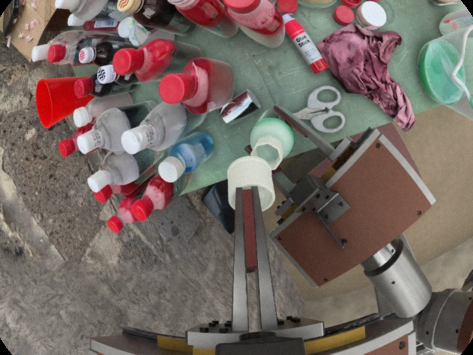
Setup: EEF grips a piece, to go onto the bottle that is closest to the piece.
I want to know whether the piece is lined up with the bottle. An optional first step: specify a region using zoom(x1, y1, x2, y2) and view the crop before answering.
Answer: zoom(190, 120, 290, 220)
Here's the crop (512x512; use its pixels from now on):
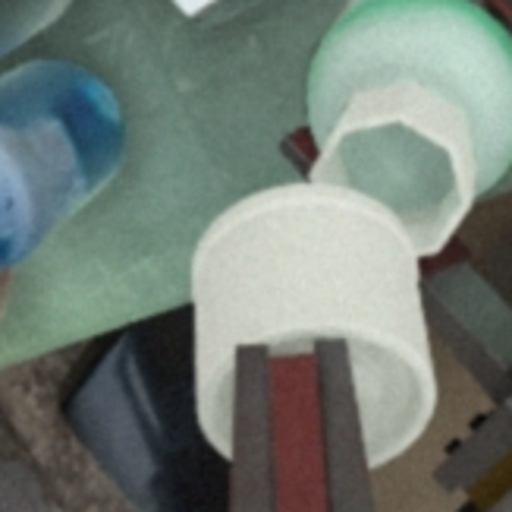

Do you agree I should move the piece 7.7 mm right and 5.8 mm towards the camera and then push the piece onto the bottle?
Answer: No. Tilt the piece's tail end 19° left and 10° towards the camera, pivoting on its leading end. Then make that move, and slide it straight on.

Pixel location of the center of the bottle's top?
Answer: (389, 190)

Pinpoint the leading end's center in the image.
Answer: (303, 267)

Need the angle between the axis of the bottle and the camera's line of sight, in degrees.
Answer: 24

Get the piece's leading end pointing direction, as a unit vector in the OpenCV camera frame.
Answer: [-0.02, -0.69, 0.73]

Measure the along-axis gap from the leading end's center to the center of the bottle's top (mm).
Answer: 22.5

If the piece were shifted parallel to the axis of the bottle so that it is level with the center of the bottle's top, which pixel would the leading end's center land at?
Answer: (332, 203)

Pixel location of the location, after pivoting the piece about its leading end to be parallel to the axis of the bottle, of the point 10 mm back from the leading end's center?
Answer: (288, 302)

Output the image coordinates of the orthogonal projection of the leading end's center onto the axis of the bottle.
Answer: (369, 253)
